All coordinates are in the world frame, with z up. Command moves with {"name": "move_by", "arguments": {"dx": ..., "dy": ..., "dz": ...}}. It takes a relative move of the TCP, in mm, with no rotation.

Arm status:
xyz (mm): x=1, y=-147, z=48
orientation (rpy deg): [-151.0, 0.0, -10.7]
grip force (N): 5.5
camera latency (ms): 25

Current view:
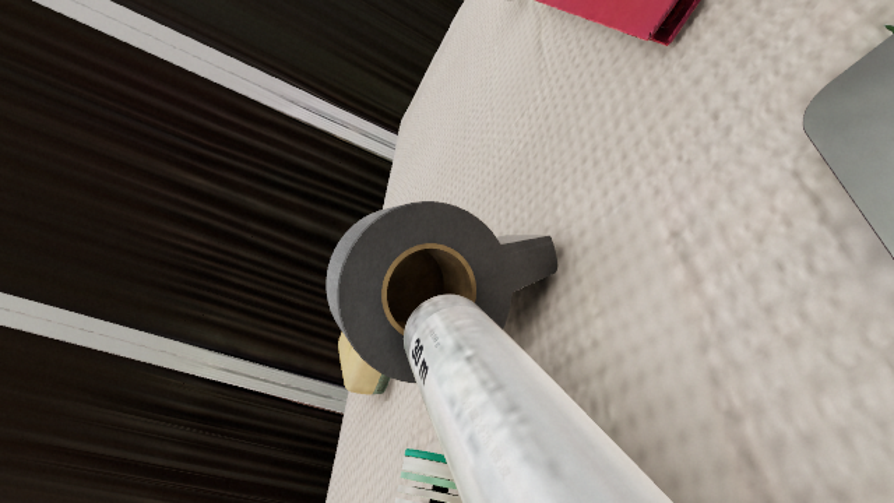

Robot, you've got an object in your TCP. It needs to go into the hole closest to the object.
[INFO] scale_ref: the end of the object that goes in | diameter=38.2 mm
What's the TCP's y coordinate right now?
-147 mm
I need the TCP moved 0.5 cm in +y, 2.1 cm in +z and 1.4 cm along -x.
{"name": "move_by", "arguments": {"dx": -14, "dy": 5, "dz": 21}}
